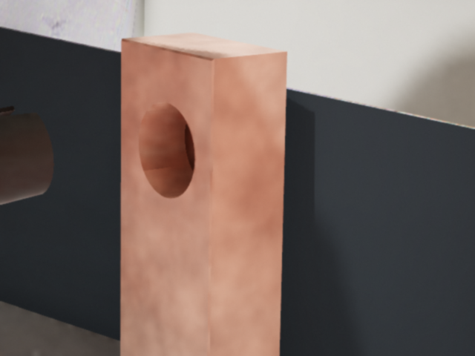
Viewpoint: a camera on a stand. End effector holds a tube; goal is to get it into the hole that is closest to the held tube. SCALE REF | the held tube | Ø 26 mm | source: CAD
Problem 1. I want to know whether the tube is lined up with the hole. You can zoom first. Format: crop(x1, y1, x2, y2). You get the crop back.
crop(0, 0, 280, 280)
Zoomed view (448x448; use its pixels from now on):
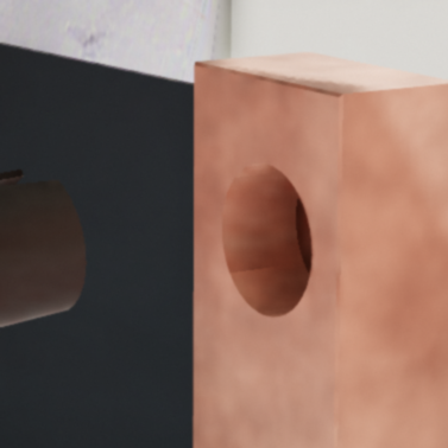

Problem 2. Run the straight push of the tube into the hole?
Not yet. Swing the tube's back end 4.5° toward the top of the picture, pivoting on its leading end. Shift the tube 5.4 mm toward the bottom of the picture and 6.3 mm nearer to the camera. Then slide it straight in.
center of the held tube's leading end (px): x=44, y=239
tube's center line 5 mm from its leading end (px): x=20, y=244
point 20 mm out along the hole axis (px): x=173, y=253
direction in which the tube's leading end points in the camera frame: [0.77, -0.20, 0.60]
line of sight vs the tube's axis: 60.0°
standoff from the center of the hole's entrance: 41.7 mm
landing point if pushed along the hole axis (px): x=242, y=213
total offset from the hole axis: 8.3 mm
